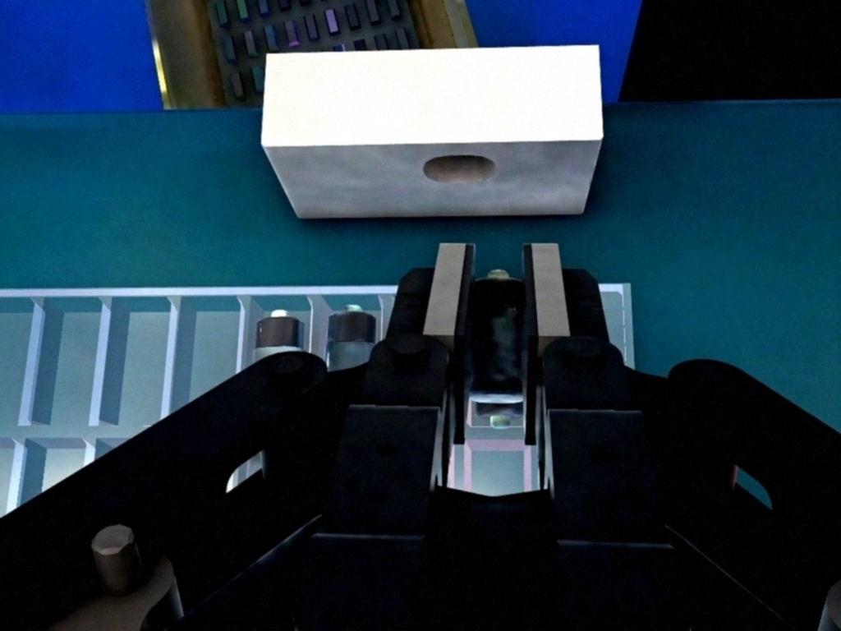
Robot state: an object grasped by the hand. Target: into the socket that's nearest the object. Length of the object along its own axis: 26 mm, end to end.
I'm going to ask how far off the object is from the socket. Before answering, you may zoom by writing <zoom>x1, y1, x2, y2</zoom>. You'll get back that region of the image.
<zoom>320, 30, 760, 470</zoom>
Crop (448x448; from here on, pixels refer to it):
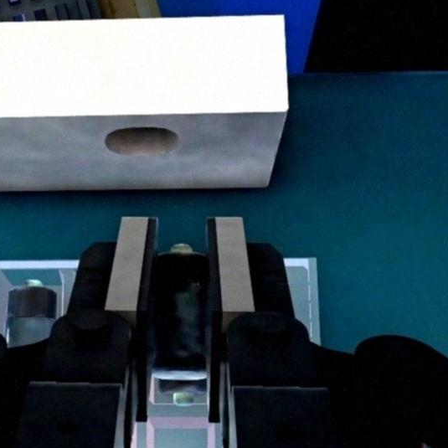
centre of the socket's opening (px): [142, 141]
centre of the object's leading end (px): [181, 246]
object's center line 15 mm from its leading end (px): [180, 318]
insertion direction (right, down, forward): [0.01, -0.96, 0.28]
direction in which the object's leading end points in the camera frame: [0.03, -0.96, 0.28]
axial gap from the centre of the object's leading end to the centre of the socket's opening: 2.5 cm
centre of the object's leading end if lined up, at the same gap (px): [142, 253]
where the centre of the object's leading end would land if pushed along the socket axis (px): [179, 132]
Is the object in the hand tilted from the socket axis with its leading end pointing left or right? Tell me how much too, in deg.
1.2° right
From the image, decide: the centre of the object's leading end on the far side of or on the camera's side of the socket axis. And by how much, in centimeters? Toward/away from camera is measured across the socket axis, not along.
0.4 cm to the camera's side
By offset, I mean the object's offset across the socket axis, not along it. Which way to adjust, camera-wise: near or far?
Far.
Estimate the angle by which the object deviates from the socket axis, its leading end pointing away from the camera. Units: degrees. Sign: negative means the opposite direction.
0.0
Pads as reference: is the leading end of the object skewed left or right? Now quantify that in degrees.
0.5° left
